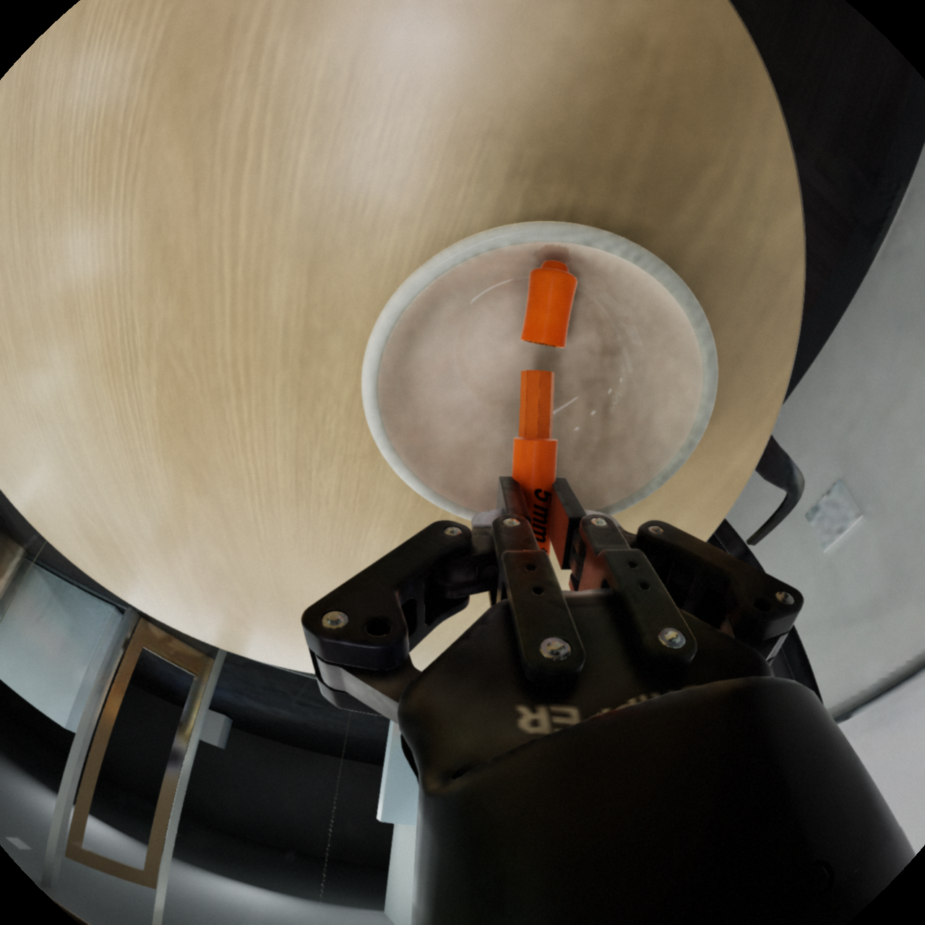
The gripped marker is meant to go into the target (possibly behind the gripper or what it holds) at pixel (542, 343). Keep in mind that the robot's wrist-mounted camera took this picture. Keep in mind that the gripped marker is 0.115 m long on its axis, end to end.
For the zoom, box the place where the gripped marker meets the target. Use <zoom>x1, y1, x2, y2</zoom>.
<zoom>460, 300, 640, 480</zoom>
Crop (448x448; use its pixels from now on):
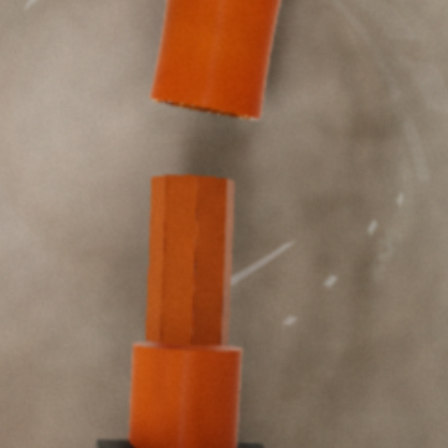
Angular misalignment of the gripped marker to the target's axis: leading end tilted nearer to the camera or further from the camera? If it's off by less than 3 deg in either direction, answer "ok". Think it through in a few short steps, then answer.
If it were straight, the gripped marker would be seen about 92° from end-on
It's seen about 85° from end-on
Its back end leans 92 - 85 = 7° nearer to the camera, so its leading end points further from the camera
So: further
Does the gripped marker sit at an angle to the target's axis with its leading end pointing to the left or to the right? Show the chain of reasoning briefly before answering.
Leading end at [193, 179]
30 mm back along its center line: [186, 364]
If it were straight, that would be at [159, 357]
The difference has a component of 27.0 px to the right
At about 6.08 px/mm, that's 27.0 / 6.08 = 4.4 mm
Its back end leans asin(4.4 / 30) = 8° that way, so its leading end points to the left
So: left
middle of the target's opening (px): [205, 109]
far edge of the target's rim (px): [204, 111]
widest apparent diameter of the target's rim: 96 px
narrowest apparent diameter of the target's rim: 4 px
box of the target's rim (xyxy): [158, 100, 252, 118]
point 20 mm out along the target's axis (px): [182, 234]
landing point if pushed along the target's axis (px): [205, 111]
